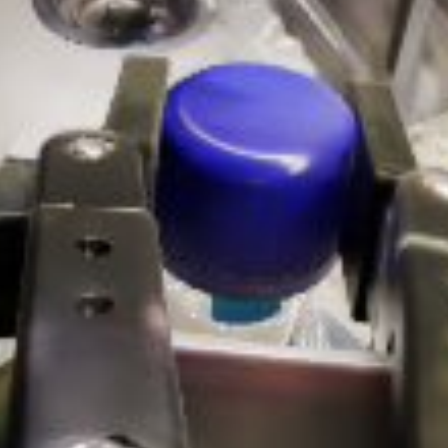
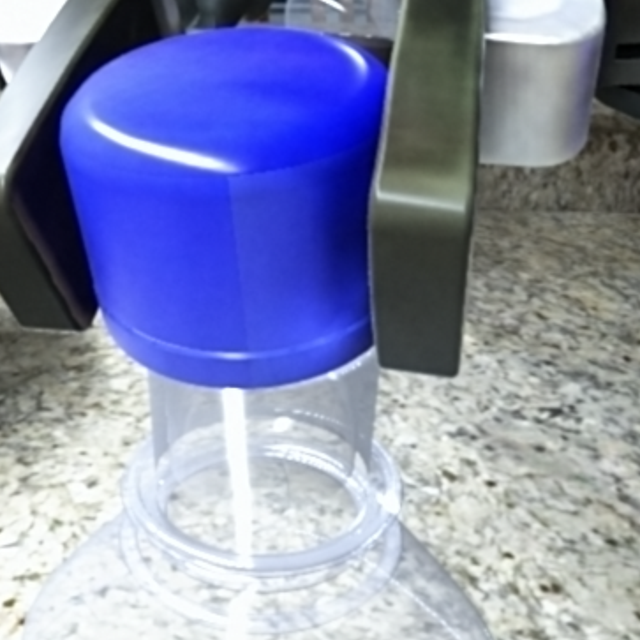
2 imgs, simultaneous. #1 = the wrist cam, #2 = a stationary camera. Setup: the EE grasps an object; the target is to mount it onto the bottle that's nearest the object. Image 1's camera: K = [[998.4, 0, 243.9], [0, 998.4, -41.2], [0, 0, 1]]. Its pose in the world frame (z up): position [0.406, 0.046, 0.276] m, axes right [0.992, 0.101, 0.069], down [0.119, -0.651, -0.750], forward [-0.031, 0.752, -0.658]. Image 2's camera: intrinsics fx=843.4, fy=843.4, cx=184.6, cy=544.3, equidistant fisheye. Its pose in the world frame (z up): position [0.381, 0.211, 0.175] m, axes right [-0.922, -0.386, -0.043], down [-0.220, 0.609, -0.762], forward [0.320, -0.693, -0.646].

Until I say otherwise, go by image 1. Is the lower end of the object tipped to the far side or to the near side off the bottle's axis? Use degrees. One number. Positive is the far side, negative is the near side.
-15.8

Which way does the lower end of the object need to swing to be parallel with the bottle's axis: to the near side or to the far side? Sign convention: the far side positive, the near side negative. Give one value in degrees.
15.8

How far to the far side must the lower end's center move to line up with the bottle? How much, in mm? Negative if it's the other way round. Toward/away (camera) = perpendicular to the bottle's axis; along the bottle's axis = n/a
-2
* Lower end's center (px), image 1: (244, 231)
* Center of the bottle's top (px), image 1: (236, 261)
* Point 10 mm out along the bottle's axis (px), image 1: (240, 225)
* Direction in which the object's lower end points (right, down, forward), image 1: [-0.09, 0.90, 0.43]
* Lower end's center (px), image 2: (251, 285)
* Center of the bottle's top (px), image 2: (263, 331)
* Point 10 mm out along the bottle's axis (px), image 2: (263, 244)
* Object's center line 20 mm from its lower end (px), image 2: (231, 109)
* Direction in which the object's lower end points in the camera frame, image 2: [0.14, 0.57, 0.81]
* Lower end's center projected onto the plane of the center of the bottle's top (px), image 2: (252, 337)
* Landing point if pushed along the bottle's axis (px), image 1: (241, 252)
